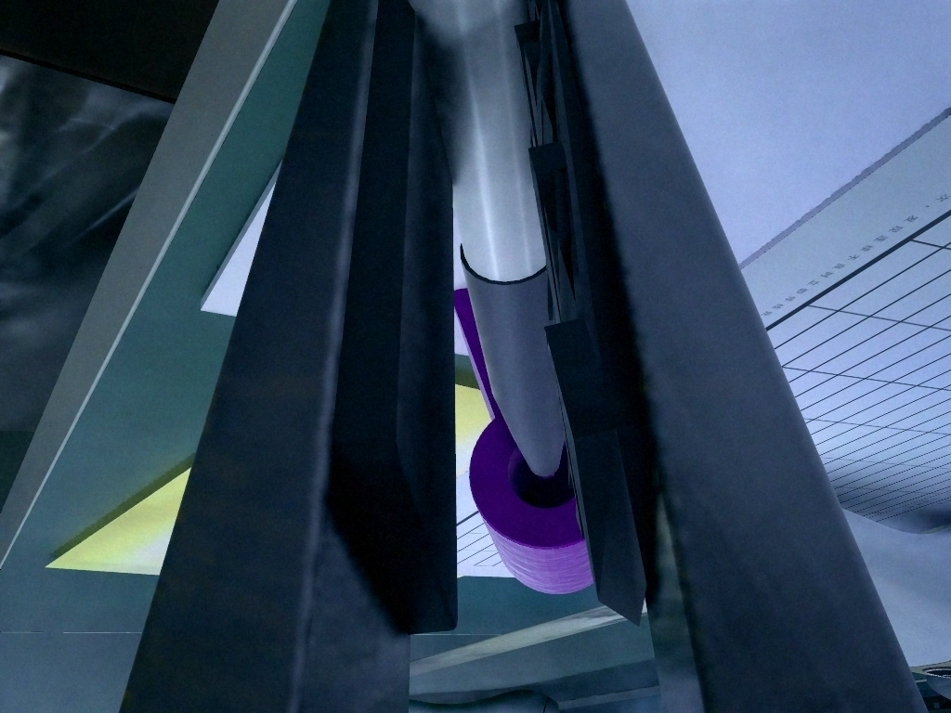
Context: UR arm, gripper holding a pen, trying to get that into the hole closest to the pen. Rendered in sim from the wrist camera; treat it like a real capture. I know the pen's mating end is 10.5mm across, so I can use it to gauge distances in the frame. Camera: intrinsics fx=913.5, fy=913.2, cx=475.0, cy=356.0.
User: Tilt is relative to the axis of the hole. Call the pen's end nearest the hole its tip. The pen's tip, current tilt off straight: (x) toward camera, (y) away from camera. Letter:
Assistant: x
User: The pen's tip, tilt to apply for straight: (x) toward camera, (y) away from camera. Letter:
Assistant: y
